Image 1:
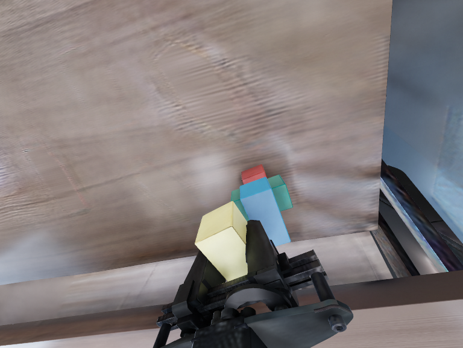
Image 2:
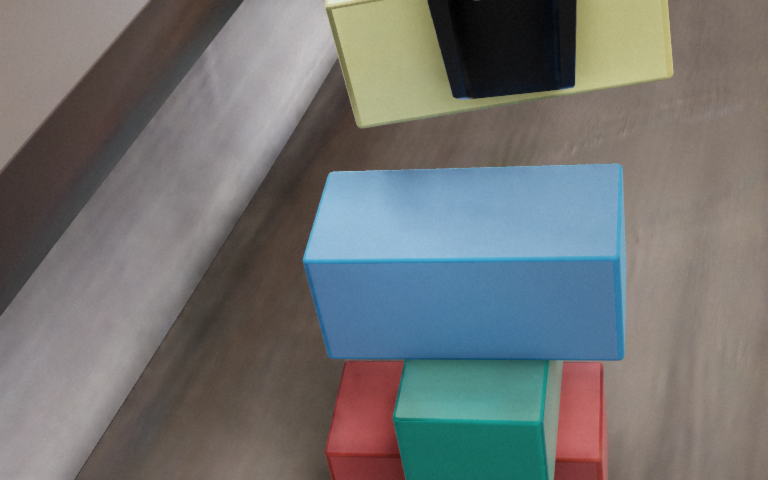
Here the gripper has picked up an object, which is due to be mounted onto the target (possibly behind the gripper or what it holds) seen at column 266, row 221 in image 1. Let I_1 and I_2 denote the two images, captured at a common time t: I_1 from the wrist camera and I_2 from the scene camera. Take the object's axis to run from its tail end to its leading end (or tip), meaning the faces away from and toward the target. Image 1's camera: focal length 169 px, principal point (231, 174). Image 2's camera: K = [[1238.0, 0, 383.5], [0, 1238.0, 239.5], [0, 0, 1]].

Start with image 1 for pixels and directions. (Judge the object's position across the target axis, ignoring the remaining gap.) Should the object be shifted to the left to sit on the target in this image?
No
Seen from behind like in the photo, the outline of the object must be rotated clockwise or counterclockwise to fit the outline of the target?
clockwise
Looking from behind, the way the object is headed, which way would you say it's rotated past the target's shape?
Counterclockwise.
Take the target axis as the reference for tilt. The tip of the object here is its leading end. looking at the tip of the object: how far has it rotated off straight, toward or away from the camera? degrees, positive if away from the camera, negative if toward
-2.7°
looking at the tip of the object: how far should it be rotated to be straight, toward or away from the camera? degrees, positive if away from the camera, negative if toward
+2.7°
